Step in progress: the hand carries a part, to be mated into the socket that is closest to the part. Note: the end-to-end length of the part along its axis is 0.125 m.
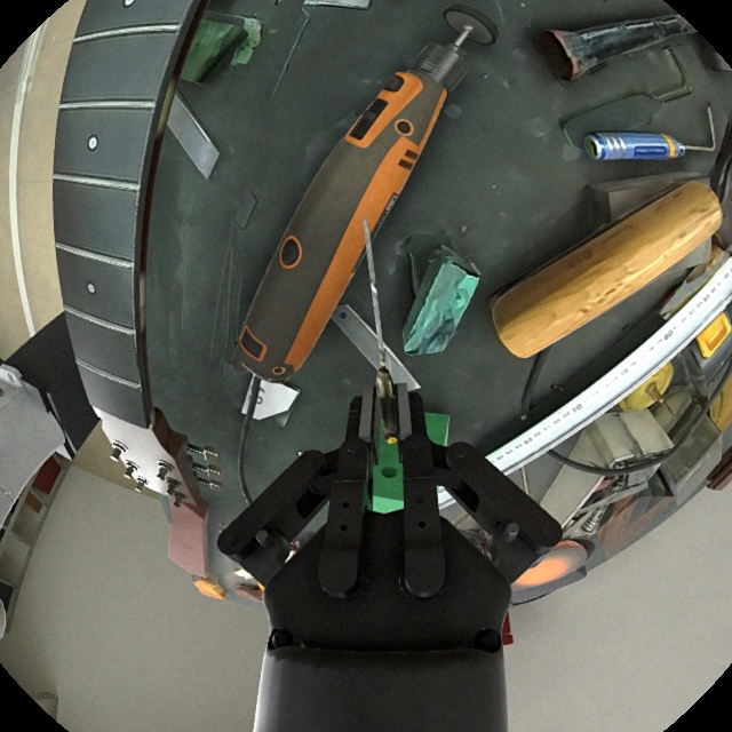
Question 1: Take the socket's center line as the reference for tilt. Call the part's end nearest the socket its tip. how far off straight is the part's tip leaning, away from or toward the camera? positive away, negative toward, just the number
-2°
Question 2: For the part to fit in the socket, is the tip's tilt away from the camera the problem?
No
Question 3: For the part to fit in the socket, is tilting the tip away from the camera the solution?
Yes
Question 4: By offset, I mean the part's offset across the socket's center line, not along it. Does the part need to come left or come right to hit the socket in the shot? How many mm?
Left, 3.5 mm
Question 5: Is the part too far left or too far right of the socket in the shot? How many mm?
Right, 3.5 mm
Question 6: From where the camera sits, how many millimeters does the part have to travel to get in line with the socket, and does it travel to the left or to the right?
3.5 mm, to the left
